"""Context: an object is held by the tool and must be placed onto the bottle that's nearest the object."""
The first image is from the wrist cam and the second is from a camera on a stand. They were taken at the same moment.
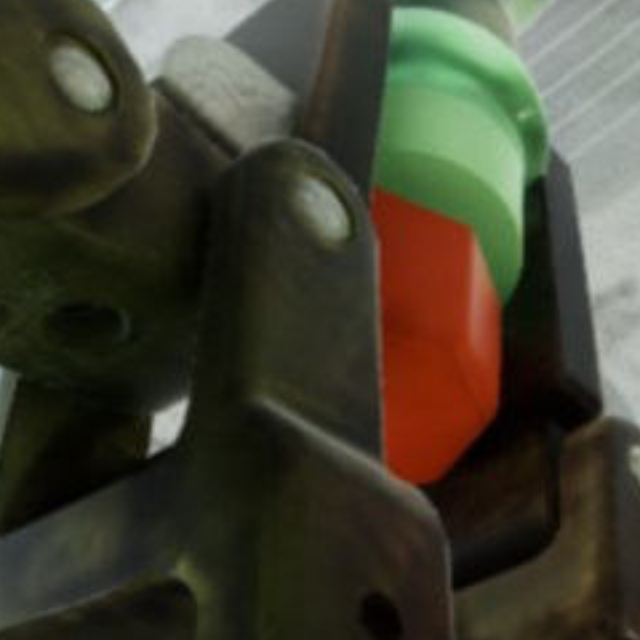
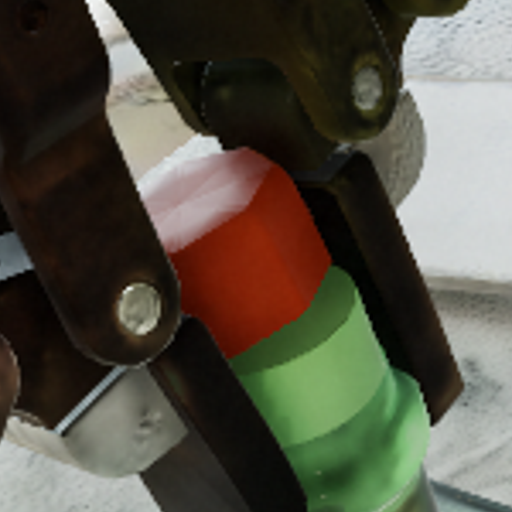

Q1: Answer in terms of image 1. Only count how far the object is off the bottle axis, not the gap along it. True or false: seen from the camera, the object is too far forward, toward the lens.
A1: False
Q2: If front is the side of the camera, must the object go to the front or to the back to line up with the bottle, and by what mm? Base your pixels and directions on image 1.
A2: To the front, 3.4 mm.
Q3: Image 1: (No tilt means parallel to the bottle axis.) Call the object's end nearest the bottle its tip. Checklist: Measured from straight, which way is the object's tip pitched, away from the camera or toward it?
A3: The tip is pitched 6° toward the camera.
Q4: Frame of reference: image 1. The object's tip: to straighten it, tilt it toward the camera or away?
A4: Away, by 6°.
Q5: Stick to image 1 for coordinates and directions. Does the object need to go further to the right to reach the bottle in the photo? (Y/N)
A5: Y
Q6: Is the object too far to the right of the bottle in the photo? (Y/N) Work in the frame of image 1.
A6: N
